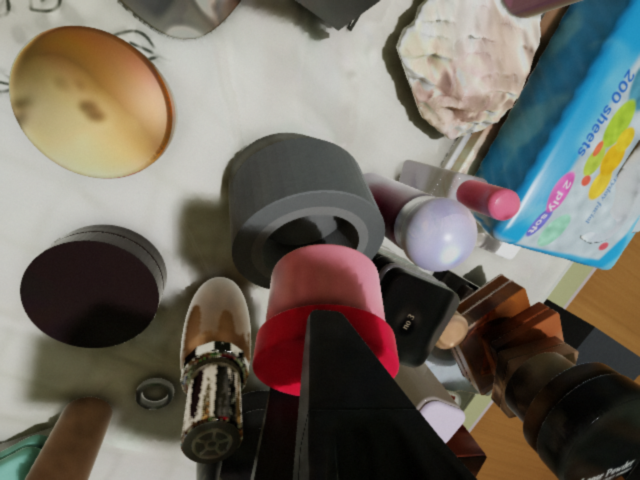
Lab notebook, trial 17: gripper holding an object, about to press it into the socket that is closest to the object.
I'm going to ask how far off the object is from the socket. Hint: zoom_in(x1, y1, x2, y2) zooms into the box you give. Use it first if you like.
zoom_in(210, 130, 420, 340)
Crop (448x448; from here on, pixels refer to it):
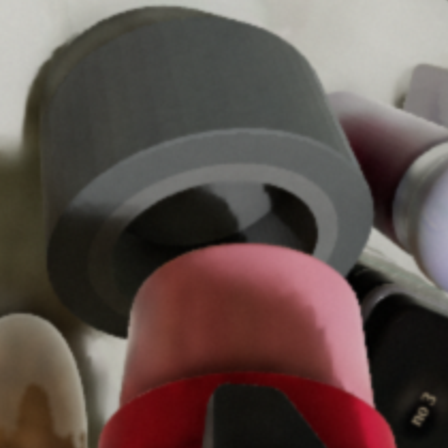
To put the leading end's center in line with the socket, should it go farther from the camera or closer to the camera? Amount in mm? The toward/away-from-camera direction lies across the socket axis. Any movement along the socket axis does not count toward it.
Farther, 11.2 mm
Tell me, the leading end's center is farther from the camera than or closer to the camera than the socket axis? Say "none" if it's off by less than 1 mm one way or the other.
Closer
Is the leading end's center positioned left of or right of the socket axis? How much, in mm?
Right, 3.0 mm
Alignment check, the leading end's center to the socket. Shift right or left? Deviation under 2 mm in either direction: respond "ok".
Left
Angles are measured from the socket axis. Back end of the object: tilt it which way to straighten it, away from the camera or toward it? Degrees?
Away from the camera, 6°
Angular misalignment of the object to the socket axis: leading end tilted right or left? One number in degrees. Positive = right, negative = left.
11
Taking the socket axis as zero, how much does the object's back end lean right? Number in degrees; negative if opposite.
-11
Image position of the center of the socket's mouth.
(216, 255)
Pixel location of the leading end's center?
(245, 318)
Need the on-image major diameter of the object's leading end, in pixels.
227 px
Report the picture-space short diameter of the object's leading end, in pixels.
141 px
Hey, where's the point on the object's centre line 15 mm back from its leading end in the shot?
(245, 376)
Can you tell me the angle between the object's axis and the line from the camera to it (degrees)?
52°
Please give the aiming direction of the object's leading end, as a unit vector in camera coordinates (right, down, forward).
[0.01, -0.72, 0.70]
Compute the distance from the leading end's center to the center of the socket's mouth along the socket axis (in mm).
27.1 mm
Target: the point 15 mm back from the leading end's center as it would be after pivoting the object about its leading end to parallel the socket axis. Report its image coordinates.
(261, 378)
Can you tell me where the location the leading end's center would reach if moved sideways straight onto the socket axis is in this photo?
(238, 346)
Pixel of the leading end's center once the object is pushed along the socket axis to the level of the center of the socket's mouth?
(220, 225)
